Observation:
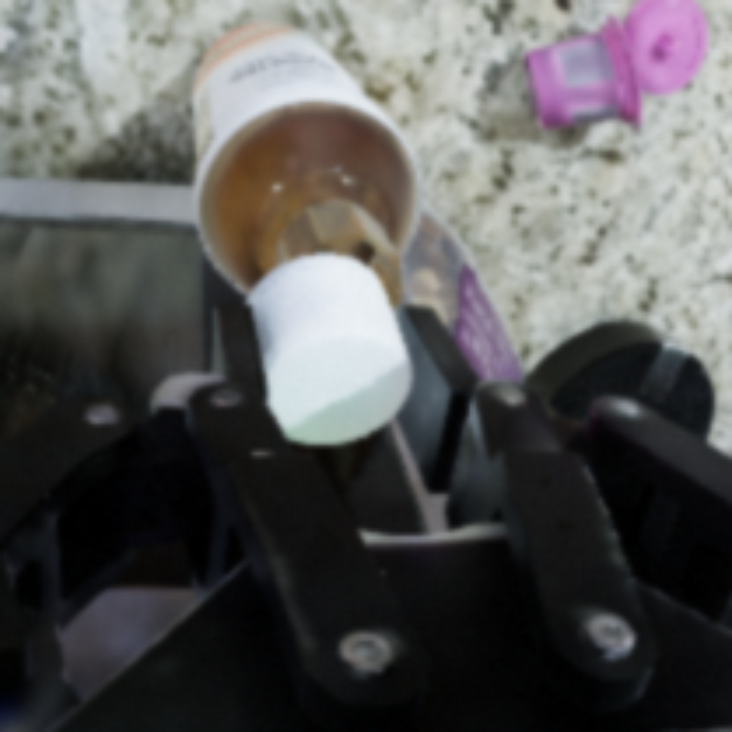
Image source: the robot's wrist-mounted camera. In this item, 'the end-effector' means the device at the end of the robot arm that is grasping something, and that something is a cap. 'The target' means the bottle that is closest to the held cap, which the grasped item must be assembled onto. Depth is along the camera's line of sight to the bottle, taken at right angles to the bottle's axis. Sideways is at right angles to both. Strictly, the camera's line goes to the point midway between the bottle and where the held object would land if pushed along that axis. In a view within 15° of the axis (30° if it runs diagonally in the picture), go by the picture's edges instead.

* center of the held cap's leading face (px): x=315, y=313
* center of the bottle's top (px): x=347, y=288
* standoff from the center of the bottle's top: 7 mm
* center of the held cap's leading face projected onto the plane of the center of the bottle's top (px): x=310, y=299
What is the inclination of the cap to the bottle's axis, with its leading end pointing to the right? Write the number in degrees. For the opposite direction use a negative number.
5
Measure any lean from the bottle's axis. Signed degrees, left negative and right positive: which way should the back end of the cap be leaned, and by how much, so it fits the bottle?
+5°
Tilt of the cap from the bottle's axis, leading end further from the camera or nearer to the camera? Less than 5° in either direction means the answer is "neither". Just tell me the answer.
nearer
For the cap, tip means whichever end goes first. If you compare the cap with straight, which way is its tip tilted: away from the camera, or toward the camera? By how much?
Toward the camera, 12 degrees
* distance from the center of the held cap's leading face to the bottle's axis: 8 mm
